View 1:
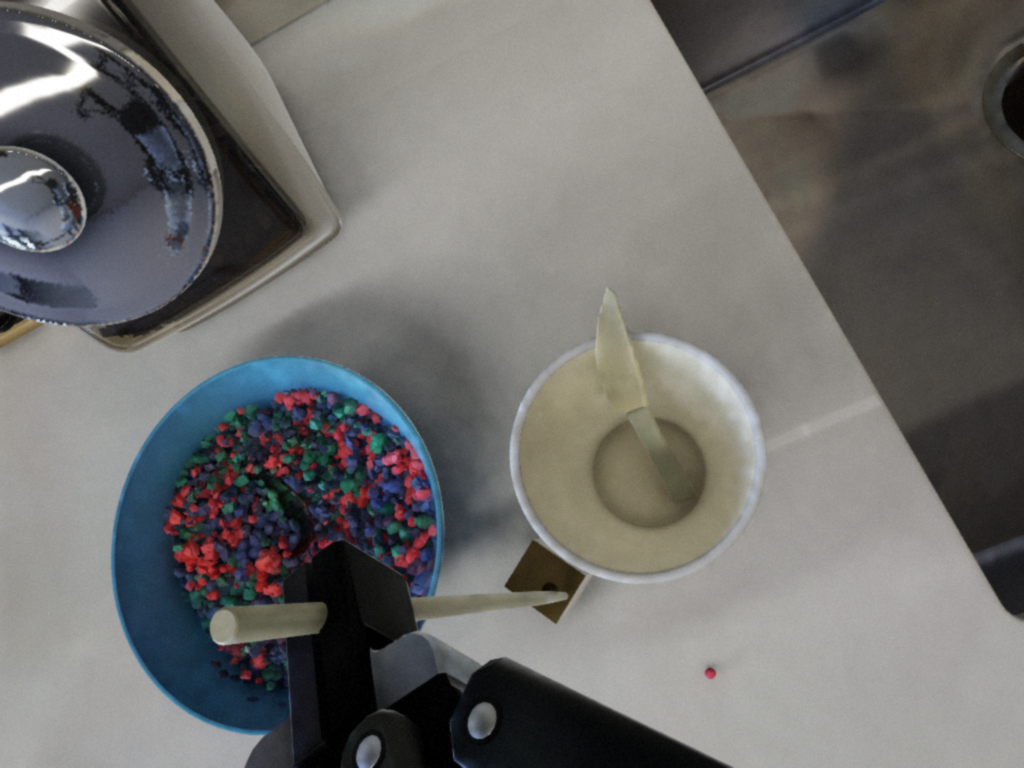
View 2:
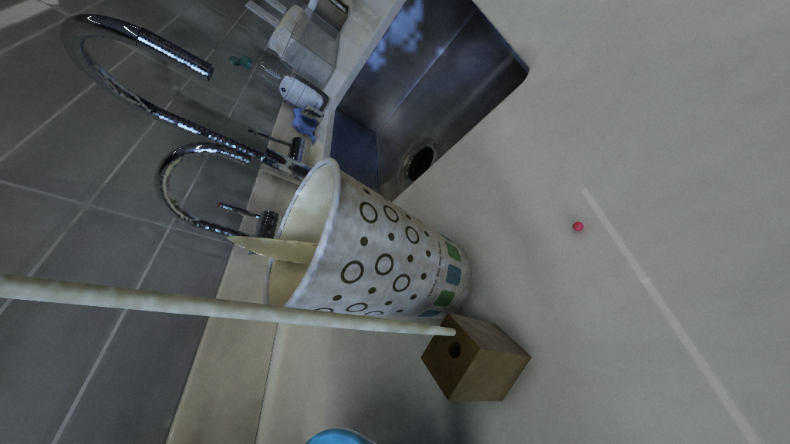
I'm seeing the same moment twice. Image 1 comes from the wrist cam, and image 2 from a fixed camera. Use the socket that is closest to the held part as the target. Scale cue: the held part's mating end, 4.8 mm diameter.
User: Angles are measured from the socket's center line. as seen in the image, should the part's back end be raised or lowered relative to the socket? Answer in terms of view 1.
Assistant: it should be lowered.

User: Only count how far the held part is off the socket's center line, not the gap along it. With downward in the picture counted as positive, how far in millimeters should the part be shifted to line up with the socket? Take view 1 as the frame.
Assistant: -1.6 mm

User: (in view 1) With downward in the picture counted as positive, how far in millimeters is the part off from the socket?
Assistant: +1.6 mm

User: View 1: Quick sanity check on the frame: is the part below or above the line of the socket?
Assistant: Below

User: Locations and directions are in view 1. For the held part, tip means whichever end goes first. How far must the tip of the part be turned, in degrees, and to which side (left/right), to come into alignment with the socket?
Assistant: 3 degrees, left

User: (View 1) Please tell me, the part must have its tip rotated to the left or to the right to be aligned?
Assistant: To the left.

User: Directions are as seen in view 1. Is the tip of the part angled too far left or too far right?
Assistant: Too far right

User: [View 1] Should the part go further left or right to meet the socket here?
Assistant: left

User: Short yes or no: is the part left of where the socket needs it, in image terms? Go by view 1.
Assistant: No
